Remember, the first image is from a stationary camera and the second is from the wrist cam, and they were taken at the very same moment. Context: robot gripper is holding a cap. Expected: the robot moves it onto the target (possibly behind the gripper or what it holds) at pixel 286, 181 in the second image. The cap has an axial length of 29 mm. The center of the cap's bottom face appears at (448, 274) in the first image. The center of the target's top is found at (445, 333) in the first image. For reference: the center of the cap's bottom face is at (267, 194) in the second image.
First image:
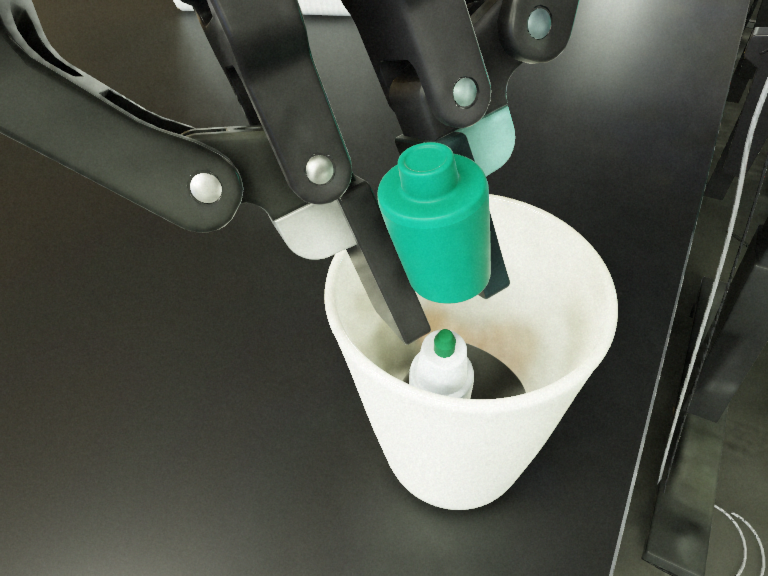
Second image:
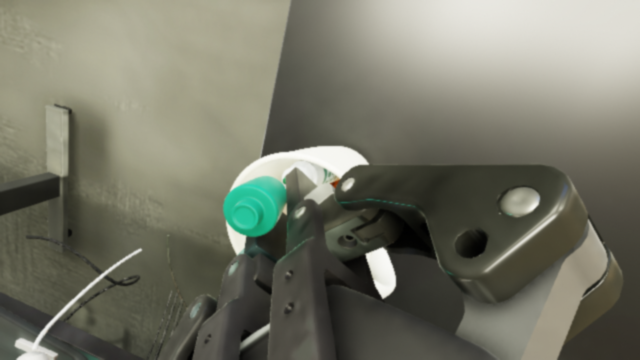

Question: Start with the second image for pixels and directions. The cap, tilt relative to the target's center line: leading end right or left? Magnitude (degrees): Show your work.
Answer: Leading end at (267, 194)
20 mm back along its center line: (251, 208)
If it were straight, that would be at (244, 210)
The difference has a component of 6.8 px right
At about 2.63 px/mm, that's 6.8 / 2.63 = 2.6 mm
Its tail end leans asin(2.6 / 20) = 7° that way, so its leading end points left
=> Left, 7 deg

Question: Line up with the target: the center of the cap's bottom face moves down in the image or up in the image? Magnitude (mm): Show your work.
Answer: Leading end at (267, 194), target at (286, 181)
Gap along the axis ≈ 19.7 mm
Pushed straight on, it lands at (285, 182)
Its miss has a component of 0.9 px down in the image
Scale that way ≈ 2.08 px/mm
Offset = 0.9 / 2.08 = 0.4 mm
=> Up, 0.4 mm

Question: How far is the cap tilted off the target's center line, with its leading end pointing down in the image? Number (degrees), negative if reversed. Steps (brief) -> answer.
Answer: Leading end at (267, 194)
20 mm back along its center line: (251, 208)
If it were straight, that would be at (244, 210)
The difference has a component of 3.3 px up in the image
At about 2.72 px/mm, that's 3.3 / 2.72 = 1.2 mm
Its tail end leans asin(1.2 / 20) = 3° that way, so its leading end points down in the image
=> 3
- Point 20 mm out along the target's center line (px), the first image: (446, 274)
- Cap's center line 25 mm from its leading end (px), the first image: (430, 176)
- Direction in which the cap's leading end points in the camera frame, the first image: [0.22, 0.63, 0.74]
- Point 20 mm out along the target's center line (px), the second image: (268, 193)
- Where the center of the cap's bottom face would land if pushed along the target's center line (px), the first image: (447, 332)
